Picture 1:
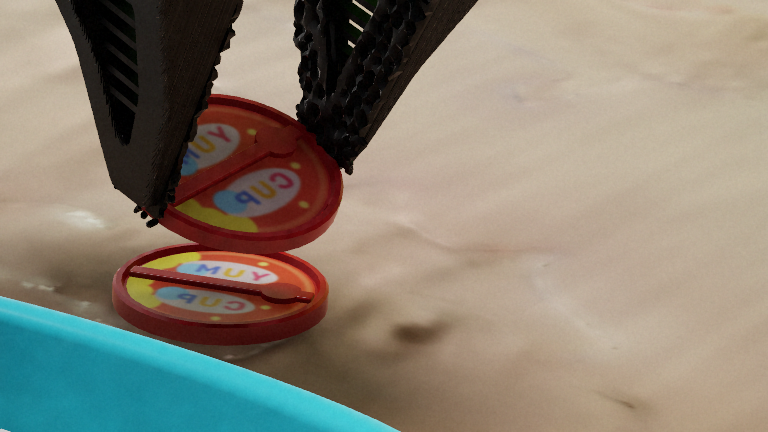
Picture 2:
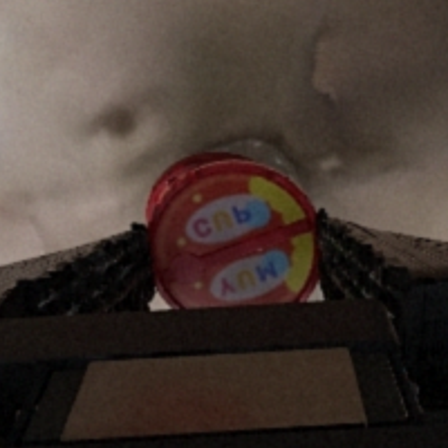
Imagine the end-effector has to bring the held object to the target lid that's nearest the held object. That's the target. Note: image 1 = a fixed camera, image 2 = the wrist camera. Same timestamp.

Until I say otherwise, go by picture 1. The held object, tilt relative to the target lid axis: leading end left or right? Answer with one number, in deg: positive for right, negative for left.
-11
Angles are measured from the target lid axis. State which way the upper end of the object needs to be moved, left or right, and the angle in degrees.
Left, 11 degrees
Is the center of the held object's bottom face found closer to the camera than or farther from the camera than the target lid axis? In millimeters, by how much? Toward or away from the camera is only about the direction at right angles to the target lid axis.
15.8 mm closer
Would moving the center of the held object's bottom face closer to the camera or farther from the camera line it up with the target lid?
farther
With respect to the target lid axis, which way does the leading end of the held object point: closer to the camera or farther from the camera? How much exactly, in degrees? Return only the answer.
18 deg farther
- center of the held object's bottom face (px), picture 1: (229, 177)
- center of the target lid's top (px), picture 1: (221, 281)
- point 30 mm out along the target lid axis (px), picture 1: (225, 159)
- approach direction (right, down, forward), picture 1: [-0.06, 0.93, 0.36]
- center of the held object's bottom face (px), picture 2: (235, 247)
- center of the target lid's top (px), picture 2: (217, 221)
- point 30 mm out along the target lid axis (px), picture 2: (213, 280)
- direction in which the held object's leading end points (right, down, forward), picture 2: [0.00, -0.22, 0.98]
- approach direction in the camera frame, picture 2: [-0.01, -0.55, 0.83]
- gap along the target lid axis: 31.6 mm
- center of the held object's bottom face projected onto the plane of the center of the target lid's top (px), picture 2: (237, 187)
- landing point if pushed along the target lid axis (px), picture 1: (225, 309)
